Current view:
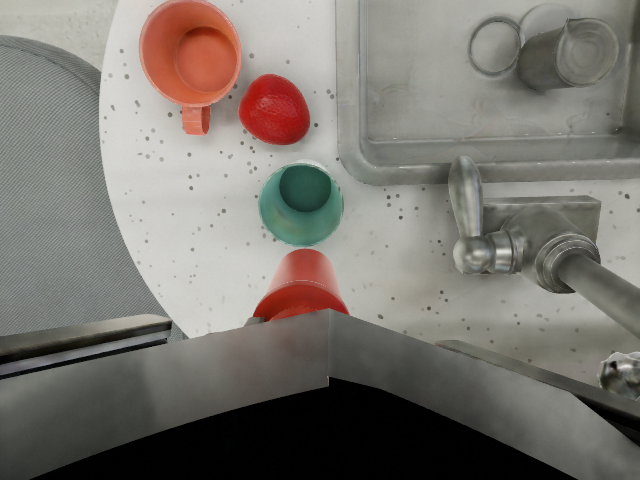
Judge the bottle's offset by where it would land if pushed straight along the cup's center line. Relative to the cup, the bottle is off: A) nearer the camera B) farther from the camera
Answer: B
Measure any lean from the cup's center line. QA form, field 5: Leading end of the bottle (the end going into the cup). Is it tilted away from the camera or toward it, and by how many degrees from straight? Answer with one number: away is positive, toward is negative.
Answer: 4°
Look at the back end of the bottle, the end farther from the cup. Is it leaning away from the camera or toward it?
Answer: Toward it
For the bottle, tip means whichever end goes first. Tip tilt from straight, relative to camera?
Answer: 4° away from the camera.
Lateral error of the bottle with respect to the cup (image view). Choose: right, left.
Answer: Right
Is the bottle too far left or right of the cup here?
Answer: right
